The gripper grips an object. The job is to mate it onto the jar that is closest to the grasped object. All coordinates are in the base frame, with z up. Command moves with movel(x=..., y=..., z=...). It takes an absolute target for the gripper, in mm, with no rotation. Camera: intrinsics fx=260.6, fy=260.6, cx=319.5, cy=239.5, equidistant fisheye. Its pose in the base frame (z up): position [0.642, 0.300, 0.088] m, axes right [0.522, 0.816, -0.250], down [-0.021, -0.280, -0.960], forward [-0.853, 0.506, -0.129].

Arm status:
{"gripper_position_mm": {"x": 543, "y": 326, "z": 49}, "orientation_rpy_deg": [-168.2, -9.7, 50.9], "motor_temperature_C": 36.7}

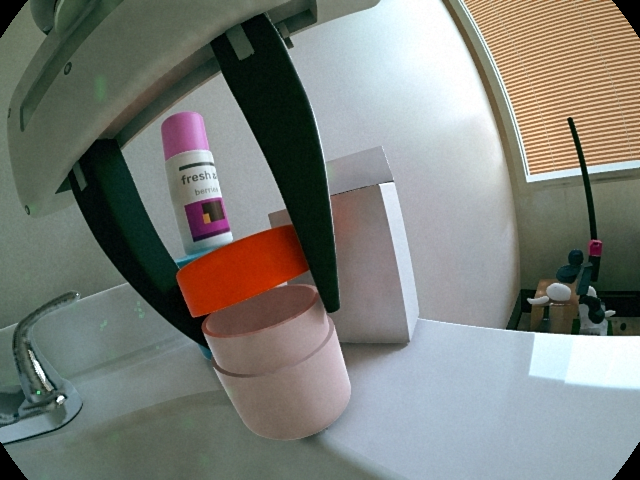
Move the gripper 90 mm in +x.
movel(x=633, y=326, z=49)
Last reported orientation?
[-168.2, -9.7, 50.9]
